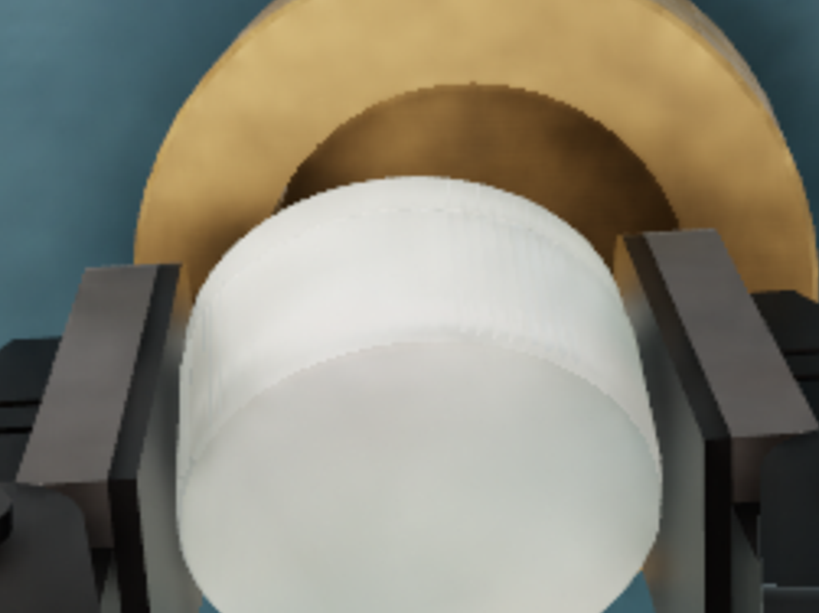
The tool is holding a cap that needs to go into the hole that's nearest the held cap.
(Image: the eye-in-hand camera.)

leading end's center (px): x=407, y=350
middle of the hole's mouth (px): x=473, y=295
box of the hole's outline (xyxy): [259, 84, 690, 497]
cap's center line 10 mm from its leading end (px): x=416, y=451
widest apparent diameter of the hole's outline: 434 px
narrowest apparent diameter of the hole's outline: 412 px
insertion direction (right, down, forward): [0.04, -0.24, 0.97]
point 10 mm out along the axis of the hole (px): x=467, y=336
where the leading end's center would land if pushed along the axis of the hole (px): x=420, y=296
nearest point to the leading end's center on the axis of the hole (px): x=464, y=350
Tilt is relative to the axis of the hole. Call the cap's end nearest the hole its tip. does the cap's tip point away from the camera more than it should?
no
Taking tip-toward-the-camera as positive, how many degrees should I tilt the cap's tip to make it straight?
-21.7 degrees
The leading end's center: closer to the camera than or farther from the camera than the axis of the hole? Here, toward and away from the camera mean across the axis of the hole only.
farther
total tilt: 24.4°
